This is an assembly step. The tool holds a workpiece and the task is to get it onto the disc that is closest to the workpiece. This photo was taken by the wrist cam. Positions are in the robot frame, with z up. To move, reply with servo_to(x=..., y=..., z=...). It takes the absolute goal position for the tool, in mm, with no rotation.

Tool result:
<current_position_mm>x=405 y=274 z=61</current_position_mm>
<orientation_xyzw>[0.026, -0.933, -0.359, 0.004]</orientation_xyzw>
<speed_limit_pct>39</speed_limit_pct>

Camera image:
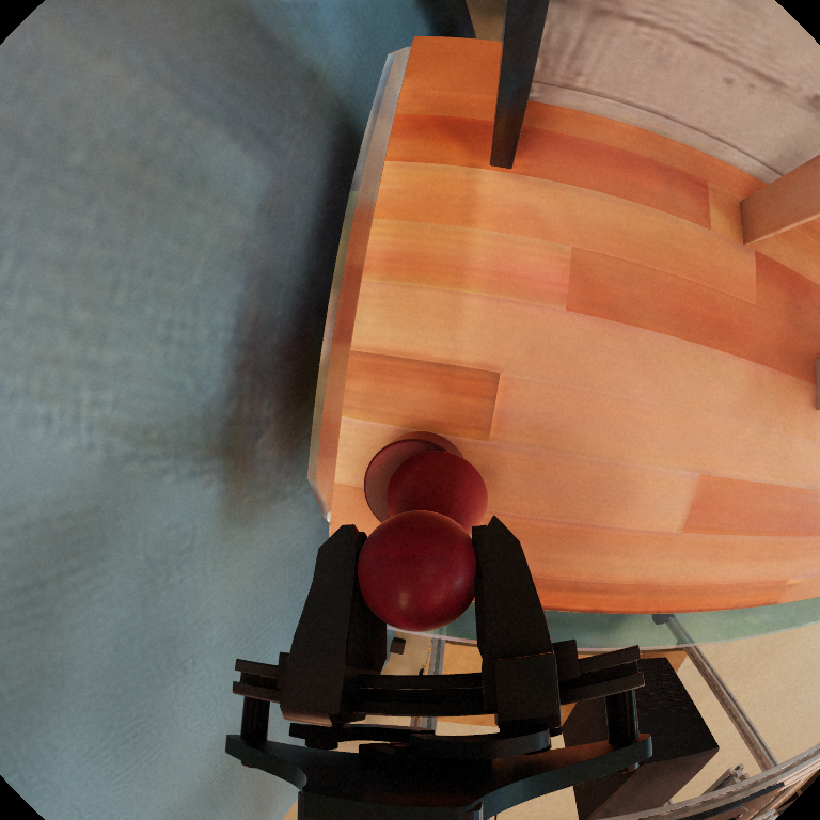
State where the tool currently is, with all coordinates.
x=405 y=274 z=61
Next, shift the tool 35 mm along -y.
servo_to(x=405, y=239, z=61)
